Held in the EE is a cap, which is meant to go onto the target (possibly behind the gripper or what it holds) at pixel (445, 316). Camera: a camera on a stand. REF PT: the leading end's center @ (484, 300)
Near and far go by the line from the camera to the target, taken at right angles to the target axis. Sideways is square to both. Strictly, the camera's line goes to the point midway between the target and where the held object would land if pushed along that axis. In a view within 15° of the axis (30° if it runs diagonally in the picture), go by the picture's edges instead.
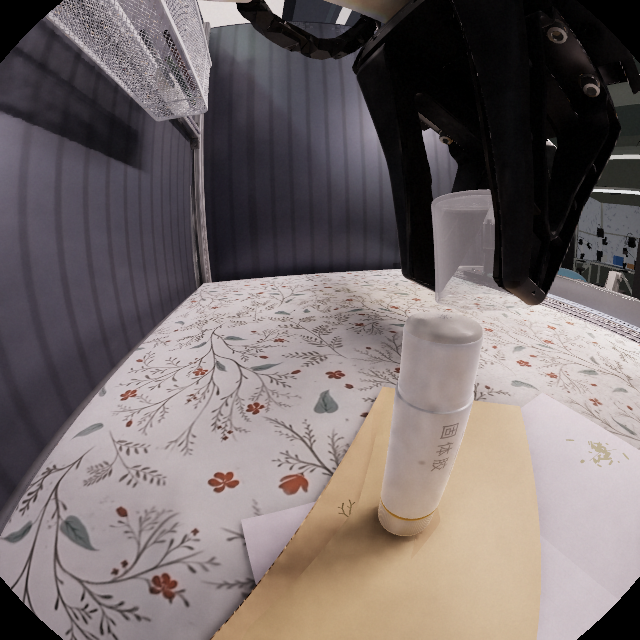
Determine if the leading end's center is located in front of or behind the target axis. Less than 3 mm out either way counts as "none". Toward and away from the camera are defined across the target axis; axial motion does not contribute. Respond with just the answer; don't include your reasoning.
in front
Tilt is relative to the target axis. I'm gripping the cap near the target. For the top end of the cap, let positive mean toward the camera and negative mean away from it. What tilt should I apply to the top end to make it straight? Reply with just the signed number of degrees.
3
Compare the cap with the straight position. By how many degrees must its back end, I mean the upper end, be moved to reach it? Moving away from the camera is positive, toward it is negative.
-3°
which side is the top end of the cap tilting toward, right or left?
left
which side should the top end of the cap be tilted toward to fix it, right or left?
right
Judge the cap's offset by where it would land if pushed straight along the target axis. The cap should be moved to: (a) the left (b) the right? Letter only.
a
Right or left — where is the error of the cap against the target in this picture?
Right
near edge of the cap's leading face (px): (487, 311)
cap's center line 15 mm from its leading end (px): (483, 240)
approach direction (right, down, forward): [0.03, 0.95, 0.31]
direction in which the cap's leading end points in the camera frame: [0.09, 0.97, 0.21]
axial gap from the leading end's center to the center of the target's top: 6.8 mm
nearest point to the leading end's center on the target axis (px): (447, 292)
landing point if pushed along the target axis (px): (481, 326)
